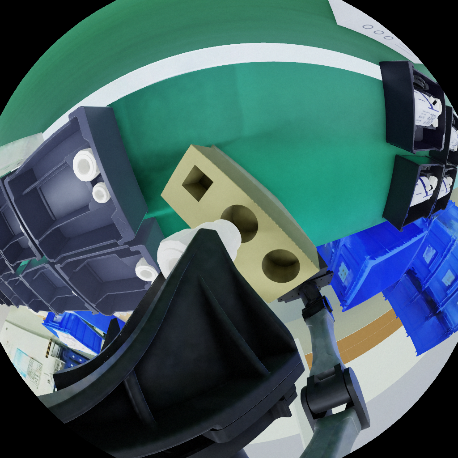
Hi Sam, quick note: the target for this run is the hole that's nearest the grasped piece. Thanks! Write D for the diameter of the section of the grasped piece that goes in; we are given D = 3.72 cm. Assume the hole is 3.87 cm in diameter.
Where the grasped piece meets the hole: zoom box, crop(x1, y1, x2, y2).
crop(180, 170, 280, 270)
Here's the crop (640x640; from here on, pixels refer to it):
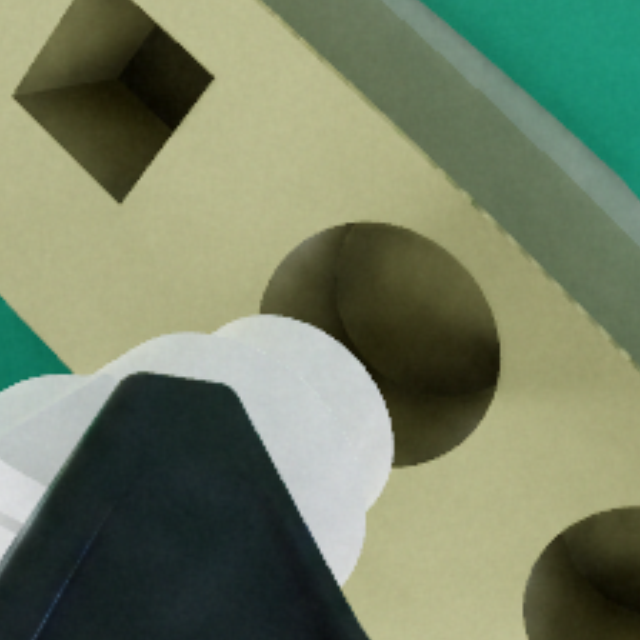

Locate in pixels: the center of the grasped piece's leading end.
(288, 423)

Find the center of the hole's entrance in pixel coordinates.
(374, 348)

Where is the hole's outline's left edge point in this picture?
(257, 334)

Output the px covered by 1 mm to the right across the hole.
6.3

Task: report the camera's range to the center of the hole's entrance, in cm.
16.8 cm

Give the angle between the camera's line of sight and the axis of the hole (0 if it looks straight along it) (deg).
26

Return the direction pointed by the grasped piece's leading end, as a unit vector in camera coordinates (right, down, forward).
[0.45, -0.37, 0.81]

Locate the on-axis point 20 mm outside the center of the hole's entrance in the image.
(325, 391)

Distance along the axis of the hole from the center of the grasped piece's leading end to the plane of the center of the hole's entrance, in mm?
28 mm

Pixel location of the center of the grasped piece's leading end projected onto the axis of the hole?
(301, 413)

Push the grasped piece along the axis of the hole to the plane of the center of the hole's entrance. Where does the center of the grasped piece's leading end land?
(362, 357)

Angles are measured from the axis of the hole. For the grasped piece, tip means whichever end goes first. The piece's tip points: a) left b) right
b

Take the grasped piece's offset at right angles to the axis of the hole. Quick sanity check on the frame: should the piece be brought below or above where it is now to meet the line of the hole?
Above

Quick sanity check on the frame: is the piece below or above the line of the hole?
Below

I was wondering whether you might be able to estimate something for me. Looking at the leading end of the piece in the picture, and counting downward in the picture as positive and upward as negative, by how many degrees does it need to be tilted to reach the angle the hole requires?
+5°

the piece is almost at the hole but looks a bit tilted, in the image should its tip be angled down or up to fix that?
its tip should be angled down.

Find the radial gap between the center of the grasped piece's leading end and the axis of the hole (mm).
2
